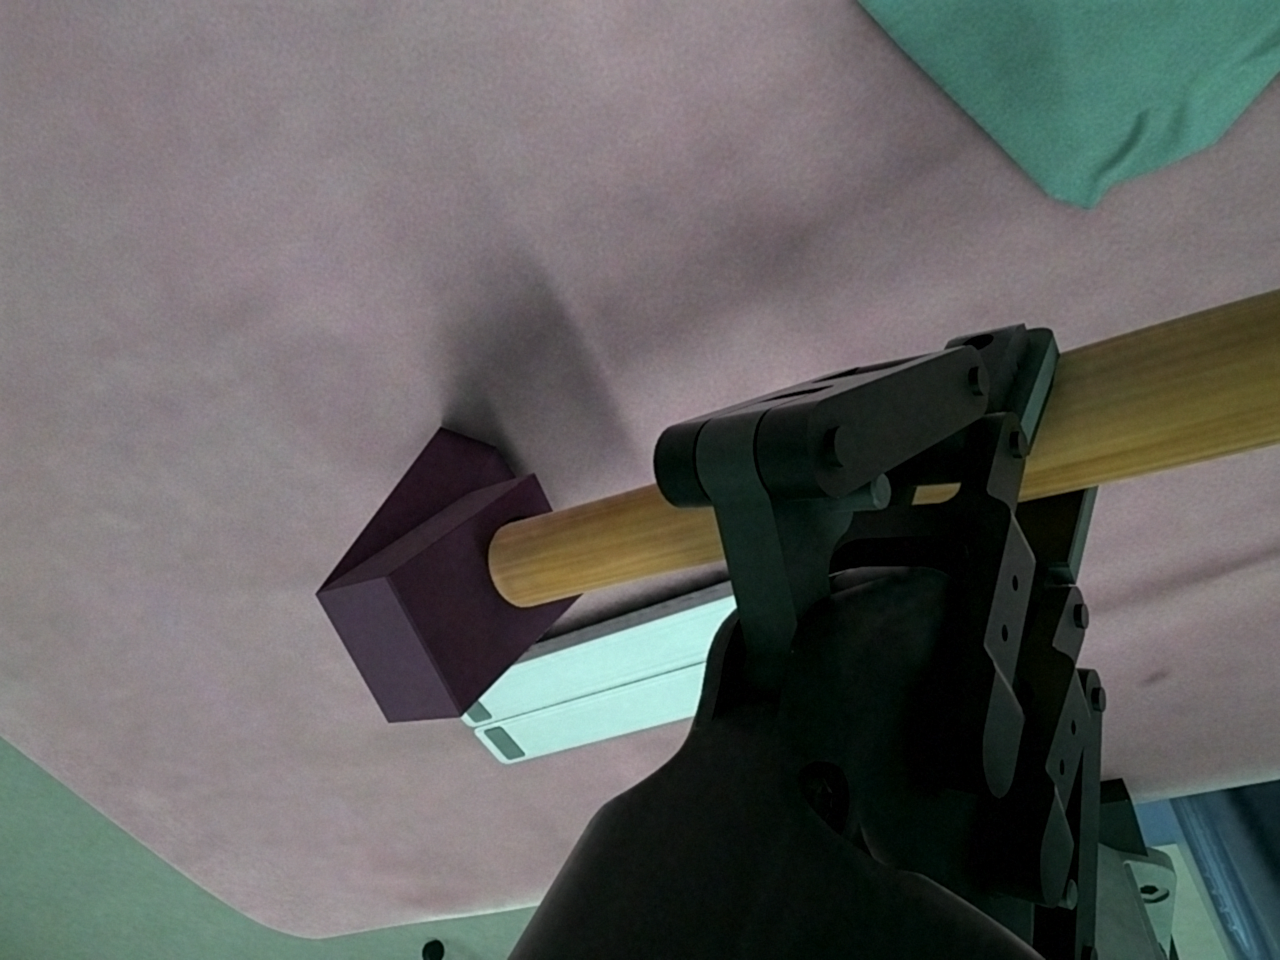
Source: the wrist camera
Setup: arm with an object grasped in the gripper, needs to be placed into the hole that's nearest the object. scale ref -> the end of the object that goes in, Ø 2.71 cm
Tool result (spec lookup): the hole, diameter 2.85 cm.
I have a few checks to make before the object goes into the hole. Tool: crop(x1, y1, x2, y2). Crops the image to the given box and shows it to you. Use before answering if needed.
crop(360, 410, 760, 810)
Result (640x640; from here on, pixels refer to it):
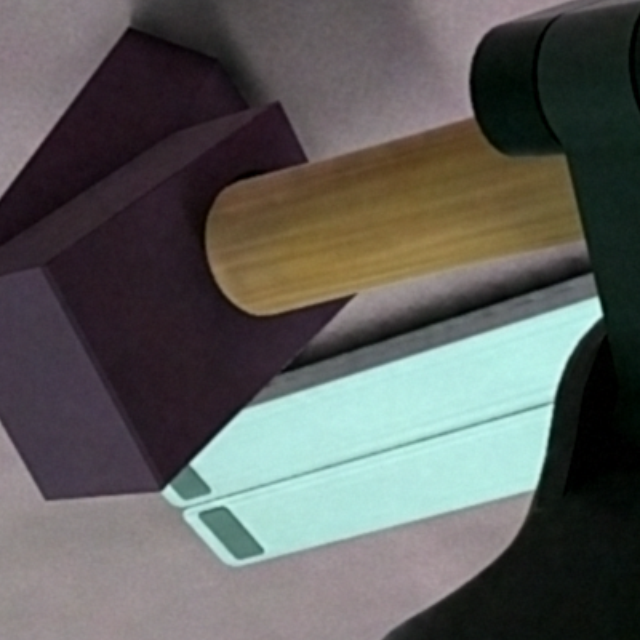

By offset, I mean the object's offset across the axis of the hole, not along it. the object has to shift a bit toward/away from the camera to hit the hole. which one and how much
away, 13.8 mm

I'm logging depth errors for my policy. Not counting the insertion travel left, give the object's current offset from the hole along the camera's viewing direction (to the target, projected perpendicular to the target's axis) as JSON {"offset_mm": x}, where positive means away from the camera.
{"offset_mm": -13.8}

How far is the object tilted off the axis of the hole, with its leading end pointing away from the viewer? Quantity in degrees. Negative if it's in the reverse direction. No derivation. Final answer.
-4

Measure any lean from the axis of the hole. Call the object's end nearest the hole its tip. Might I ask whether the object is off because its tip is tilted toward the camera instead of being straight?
Yes

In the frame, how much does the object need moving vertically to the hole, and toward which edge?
2.1 mm, toward the top edge

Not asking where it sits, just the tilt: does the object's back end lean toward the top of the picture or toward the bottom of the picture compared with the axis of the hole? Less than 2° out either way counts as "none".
none

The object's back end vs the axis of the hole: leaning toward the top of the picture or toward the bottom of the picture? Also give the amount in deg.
up, 1°

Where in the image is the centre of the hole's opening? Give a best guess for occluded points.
(266, 234)

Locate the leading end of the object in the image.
(249, 249)

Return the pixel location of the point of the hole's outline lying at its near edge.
(219, 245)

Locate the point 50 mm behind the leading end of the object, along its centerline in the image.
(456, 195)

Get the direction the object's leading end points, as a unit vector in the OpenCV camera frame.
[-0.83, 0.25, 0.50]

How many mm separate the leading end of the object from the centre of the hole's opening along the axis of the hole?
7.3 mm

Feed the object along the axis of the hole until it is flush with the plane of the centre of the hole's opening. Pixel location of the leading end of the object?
(223, 255)

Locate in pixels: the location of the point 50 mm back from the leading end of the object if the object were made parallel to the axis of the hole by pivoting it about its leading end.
(448, 204)

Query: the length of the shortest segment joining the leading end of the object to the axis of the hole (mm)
13.9 mm
